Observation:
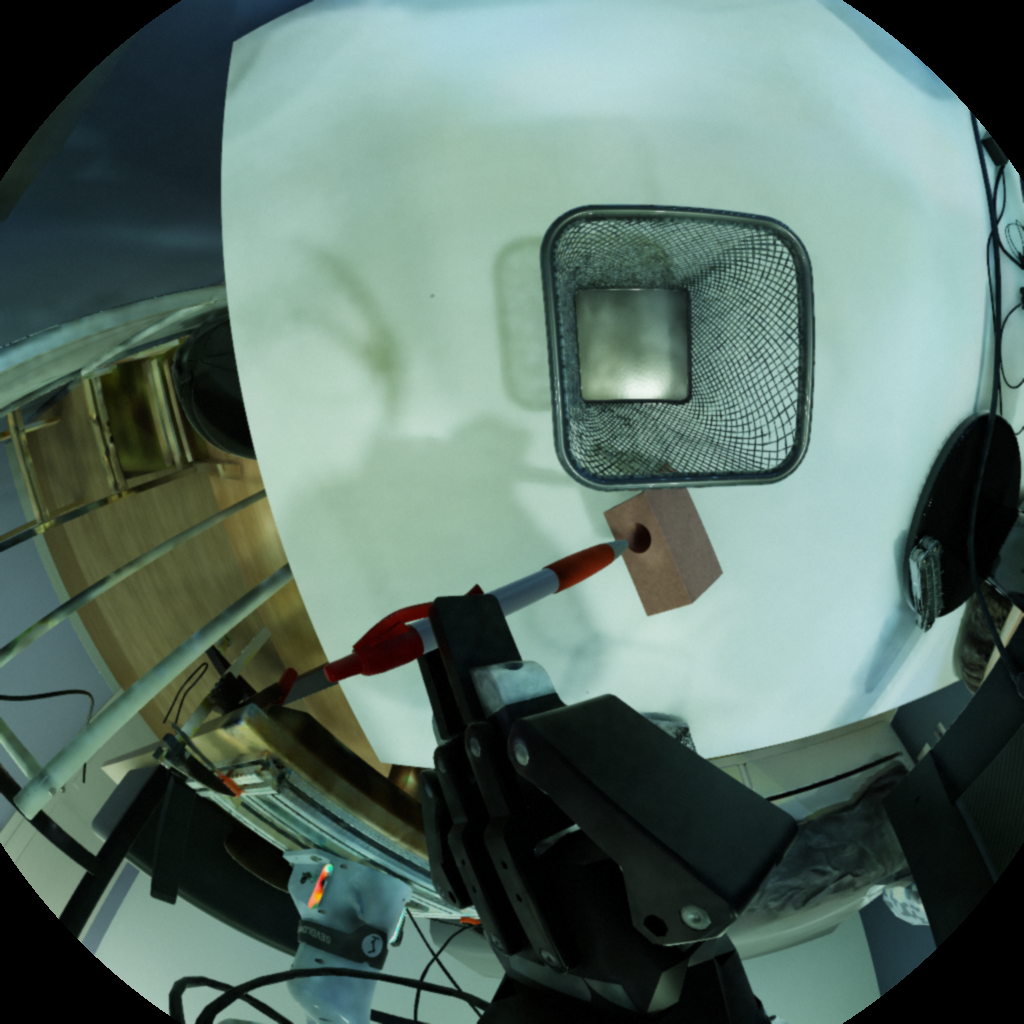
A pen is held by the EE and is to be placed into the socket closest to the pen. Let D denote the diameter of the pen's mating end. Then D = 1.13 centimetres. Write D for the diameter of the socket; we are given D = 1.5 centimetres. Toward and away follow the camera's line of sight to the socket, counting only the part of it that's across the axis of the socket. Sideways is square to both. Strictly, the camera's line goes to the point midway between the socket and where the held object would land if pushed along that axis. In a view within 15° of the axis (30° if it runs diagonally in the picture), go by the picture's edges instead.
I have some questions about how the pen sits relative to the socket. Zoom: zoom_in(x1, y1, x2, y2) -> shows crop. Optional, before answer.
zoom_in(570, 490, 670, 590)
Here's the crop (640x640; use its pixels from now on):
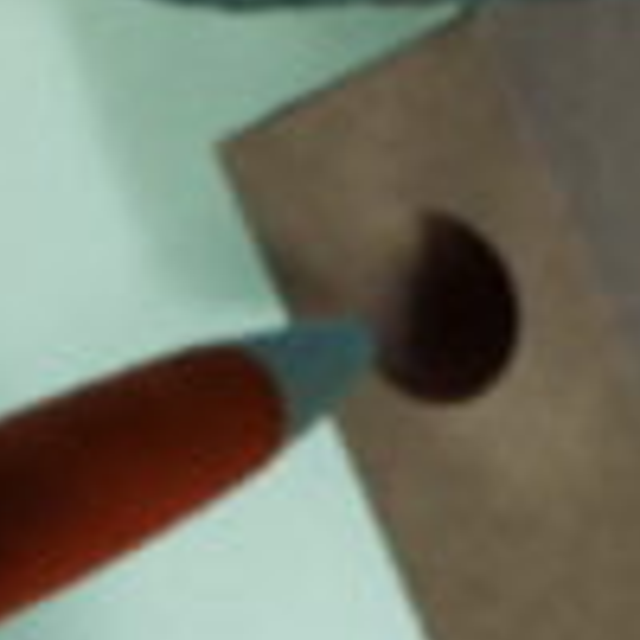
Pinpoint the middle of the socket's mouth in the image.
[431, 308]
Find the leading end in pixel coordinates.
[353, 347]
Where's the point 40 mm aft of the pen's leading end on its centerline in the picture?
[27, 505]
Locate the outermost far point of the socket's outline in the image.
[358, 344]
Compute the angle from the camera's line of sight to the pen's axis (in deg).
35 deg
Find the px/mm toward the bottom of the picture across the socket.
13.4
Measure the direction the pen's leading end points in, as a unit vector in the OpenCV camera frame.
[0.72, -0.19, 0.67]
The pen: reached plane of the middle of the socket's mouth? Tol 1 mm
no
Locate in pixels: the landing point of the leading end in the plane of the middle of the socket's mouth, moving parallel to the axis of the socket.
[383, 332]
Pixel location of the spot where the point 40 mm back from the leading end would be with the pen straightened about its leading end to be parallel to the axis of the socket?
[26, 505]
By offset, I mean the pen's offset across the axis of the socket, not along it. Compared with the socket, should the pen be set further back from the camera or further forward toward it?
Further forward
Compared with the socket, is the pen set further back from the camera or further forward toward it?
Further back
